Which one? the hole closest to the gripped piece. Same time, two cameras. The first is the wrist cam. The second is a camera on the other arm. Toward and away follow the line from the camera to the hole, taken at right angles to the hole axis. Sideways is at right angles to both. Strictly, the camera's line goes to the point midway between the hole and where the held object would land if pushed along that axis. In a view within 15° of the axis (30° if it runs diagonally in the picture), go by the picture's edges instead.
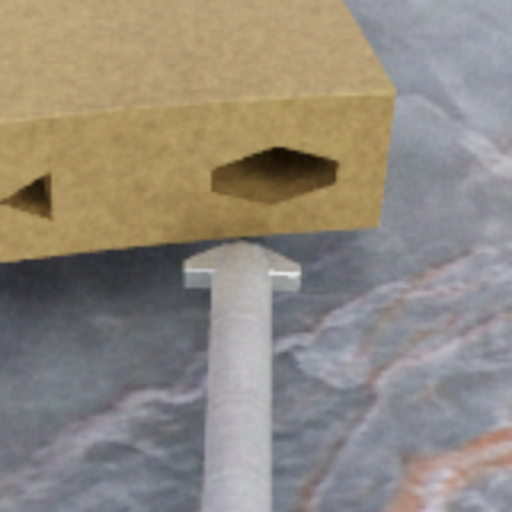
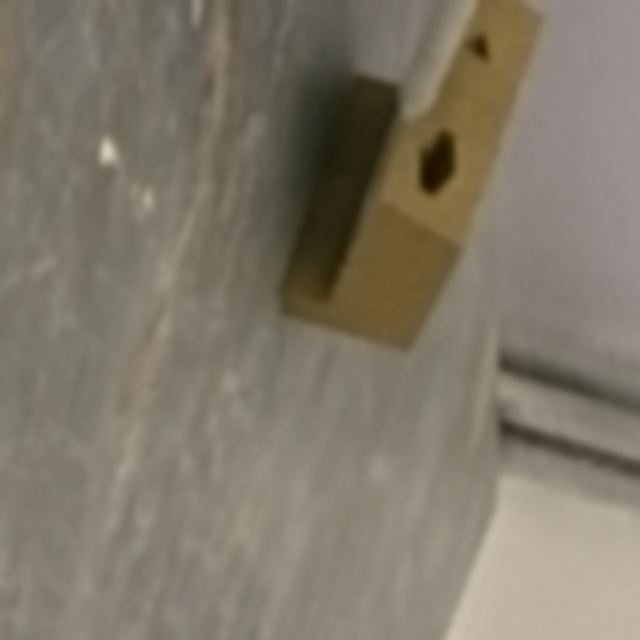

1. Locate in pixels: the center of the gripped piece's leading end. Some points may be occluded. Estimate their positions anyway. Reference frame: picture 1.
(241, 251)

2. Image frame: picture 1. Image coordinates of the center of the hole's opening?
(274, 176)

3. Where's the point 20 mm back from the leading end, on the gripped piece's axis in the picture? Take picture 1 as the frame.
(239, 348)

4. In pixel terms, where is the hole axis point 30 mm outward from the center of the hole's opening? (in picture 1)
(335, 318)

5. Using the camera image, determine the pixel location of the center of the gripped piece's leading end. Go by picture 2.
(408, 112)

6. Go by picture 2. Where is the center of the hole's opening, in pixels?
(437, 162)

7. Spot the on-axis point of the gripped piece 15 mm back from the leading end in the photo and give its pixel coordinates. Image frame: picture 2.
(433, 54)

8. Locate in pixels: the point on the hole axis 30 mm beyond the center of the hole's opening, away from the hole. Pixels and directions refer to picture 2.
(480, 72)

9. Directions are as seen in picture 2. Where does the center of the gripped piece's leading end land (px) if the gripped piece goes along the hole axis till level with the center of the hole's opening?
(404, 121)

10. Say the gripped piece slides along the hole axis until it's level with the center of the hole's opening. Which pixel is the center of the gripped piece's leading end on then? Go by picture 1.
(236, 238)

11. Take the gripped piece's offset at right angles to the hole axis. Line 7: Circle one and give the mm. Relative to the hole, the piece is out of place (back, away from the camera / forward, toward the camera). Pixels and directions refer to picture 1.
Back, away from the camera, 7 mm

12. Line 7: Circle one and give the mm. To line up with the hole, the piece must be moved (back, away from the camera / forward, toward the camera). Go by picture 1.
Forward, toward the camera, 7 mm

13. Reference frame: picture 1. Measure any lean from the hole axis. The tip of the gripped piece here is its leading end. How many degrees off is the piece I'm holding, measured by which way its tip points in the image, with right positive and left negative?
12°

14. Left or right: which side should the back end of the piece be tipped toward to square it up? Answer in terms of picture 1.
Right

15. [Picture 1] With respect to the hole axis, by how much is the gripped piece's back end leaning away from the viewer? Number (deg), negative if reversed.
-5

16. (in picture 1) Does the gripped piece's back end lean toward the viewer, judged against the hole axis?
yes

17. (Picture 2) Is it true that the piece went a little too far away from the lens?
Yes

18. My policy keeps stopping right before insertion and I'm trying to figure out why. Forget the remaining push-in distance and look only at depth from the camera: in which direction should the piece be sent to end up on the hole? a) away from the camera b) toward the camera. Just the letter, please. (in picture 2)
b

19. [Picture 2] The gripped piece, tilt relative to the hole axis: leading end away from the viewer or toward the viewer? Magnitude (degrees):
12 degrees toward

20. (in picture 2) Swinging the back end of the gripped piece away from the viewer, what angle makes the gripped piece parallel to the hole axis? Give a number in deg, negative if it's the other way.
-12

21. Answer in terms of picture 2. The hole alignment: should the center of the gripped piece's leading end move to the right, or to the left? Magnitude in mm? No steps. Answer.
10 mm right

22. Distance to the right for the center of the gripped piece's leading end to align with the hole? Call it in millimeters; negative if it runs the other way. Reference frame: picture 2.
10
